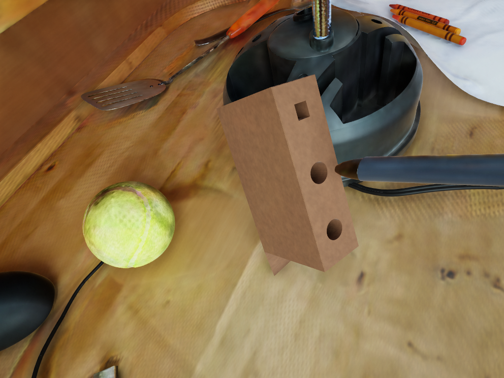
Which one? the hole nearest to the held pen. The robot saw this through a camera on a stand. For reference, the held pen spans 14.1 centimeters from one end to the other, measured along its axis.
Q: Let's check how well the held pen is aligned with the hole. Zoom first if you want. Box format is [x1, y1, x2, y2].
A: [270, 70, 440, 240]
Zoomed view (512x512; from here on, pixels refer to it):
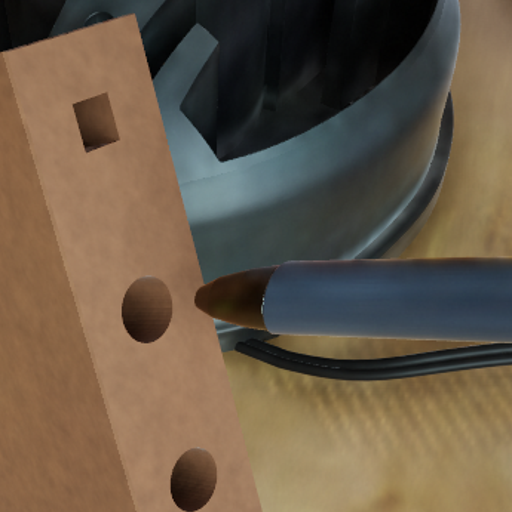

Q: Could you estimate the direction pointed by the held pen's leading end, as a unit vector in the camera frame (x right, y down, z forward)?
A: [-0.68, -0.05, 0.74]

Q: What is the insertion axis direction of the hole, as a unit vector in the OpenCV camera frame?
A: [-0.55, -0.03, 0.83]

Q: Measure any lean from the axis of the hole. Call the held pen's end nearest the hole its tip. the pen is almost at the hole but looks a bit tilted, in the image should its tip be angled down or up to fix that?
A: its tip should be angled down.

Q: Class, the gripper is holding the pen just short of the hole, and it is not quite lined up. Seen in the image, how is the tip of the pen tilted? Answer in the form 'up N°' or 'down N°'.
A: up 1.6°

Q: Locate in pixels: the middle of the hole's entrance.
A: (147, 309)

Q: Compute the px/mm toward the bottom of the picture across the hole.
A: 6.6

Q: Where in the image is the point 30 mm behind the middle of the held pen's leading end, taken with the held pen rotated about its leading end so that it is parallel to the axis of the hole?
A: (404, 292)

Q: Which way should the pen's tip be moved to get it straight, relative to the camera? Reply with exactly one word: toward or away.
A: away

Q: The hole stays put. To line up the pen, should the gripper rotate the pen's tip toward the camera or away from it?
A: Rotate the tip 9.1° away from the camera.

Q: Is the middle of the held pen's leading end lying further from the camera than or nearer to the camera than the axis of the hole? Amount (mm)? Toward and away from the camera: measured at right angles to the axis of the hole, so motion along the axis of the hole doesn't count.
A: nearer, 2.0 mm

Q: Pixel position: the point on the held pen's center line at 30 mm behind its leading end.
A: (424, 300)

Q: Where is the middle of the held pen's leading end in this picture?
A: (199, 298)

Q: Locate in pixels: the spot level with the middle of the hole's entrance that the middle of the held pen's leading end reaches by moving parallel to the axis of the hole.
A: (137, 299)

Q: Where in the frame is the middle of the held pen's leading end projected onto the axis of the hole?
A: (209, 308)
